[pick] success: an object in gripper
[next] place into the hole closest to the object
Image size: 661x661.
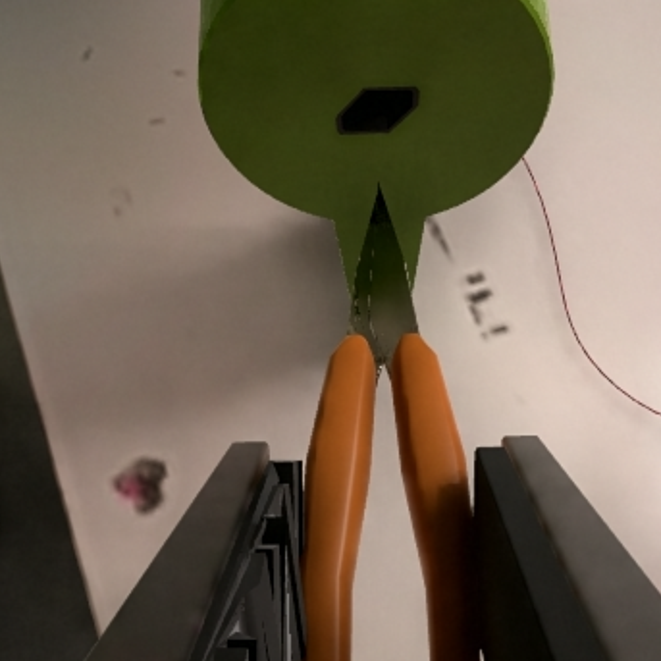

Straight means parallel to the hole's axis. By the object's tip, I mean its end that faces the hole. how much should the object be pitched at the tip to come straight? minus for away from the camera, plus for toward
+7°
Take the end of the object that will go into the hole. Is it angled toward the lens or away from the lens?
Away from the lens
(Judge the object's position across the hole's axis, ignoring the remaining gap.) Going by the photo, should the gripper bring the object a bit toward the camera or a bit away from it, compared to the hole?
A bit toward the camera, 8 mm.
